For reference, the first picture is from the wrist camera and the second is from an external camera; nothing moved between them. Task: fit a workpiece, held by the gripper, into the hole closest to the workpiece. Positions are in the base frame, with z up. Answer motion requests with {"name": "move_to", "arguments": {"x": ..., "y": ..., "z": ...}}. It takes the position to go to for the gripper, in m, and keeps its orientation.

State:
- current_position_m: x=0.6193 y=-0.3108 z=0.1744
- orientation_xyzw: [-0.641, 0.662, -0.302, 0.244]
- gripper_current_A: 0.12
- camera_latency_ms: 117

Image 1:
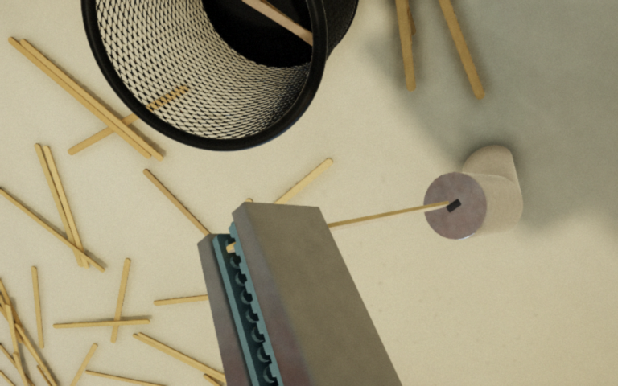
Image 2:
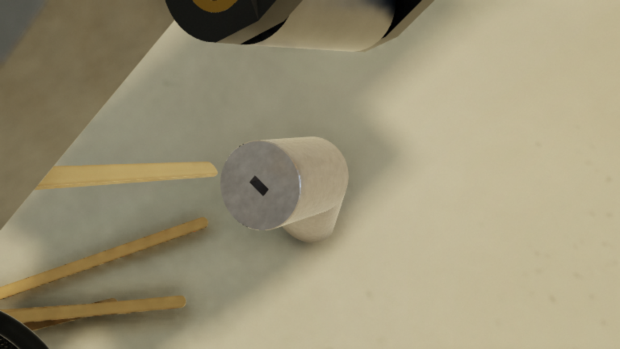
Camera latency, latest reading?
117 ms
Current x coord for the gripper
0.6193
